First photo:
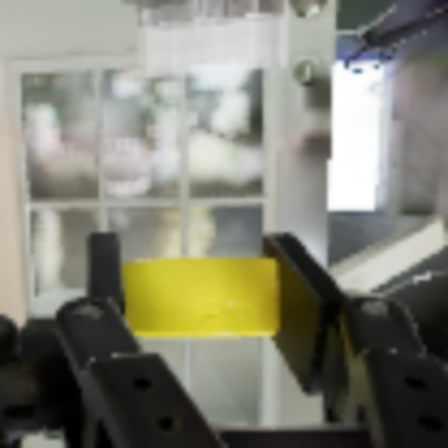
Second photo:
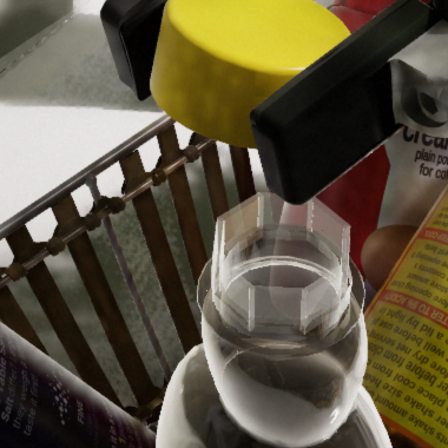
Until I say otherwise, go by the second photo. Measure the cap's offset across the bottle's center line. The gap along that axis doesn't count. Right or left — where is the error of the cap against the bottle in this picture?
Left

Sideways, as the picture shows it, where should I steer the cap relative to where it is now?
Further right

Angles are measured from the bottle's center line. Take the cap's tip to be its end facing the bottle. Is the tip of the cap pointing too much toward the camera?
Yes

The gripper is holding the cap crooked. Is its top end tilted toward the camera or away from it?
away

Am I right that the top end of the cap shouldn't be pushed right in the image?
Yes

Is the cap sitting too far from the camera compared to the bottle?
No
